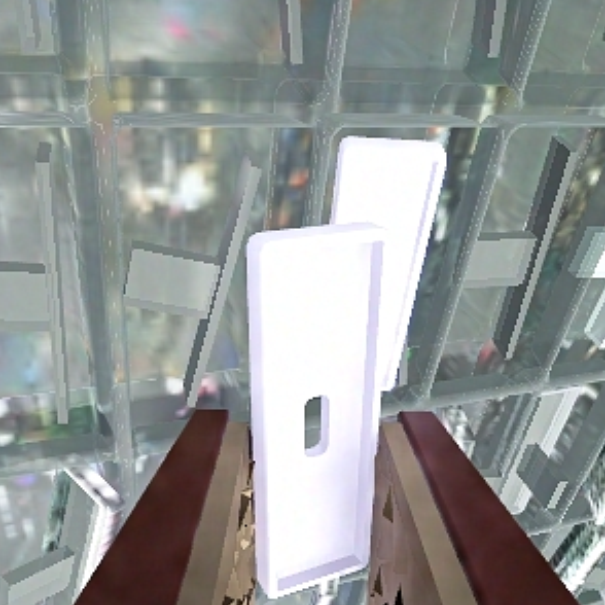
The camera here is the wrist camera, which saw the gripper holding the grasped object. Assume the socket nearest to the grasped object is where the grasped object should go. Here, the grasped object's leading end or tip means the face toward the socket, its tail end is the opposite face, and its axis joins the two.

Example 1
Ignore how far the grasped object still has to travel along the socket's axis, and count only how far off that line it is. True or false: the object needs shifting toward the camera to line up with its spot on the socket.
False
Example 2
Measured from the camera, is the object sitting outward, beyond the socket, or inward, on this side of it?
Inward
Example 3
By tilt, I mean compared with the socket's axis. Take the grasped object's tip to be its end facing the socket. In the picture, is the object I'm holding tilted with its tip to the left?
Yes
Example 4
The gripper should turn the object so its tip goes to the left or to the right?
So the tip goes to the right.
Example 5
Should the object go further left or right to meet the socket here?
left
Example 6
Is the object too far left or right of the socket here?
right
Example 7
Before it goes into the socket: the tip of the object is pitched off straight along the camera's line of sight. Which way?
Away from the lens
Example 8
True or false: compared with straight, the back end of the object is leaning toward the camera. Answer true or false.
true
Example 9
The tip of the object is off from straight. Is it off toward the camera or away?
away
